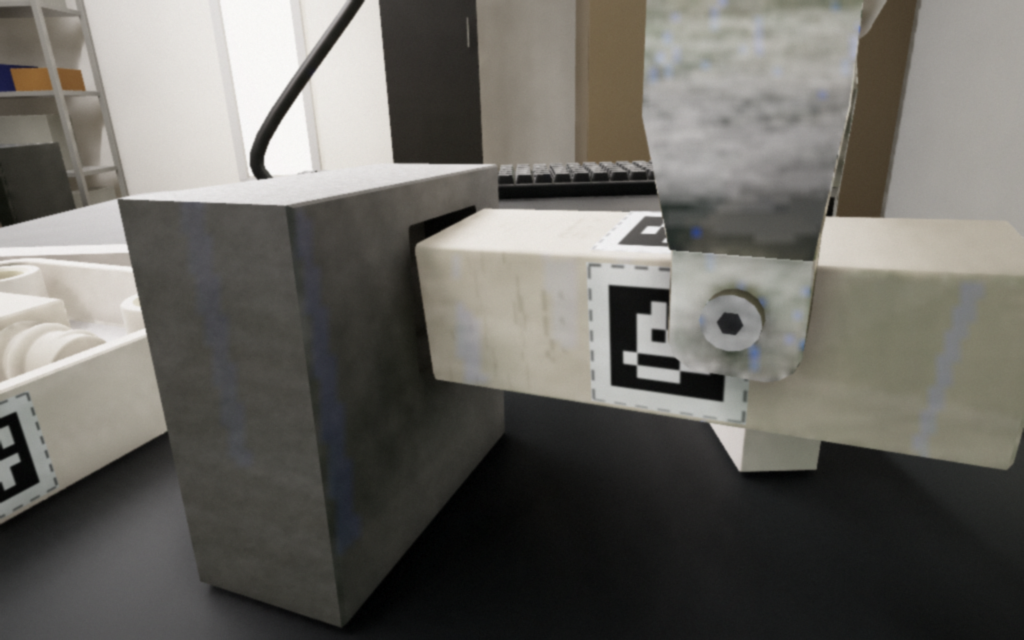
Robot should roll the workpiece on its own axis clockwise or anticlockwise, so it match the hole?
clockwise
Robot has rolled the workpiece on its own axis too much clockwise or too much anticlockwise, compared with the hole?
anticlockwise
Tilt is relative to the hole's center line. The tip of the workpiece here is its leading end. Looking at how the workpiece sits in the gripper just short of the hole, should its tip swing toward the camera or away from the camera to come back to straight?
Its tip should swing 3.9° toward the camera.
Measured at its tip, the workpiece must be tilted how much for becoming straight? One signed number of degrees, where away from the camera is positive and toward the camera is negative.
-3.9°
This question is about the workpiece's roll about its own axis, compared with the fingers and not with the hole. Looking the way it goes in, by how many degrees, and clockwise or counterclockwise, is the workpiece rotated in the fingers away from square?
It's rotated 5.7° counterclockwise away from square.
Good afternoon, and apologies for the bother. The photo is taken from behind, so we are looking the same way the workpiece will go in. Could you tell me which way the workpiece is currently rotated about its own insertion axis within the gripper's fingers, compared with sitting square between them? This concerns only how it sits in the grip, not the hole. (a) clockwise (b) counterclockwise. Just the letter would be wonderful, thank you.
b
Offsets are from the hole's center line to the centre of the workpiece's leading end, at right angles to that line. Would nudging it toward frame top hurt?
No
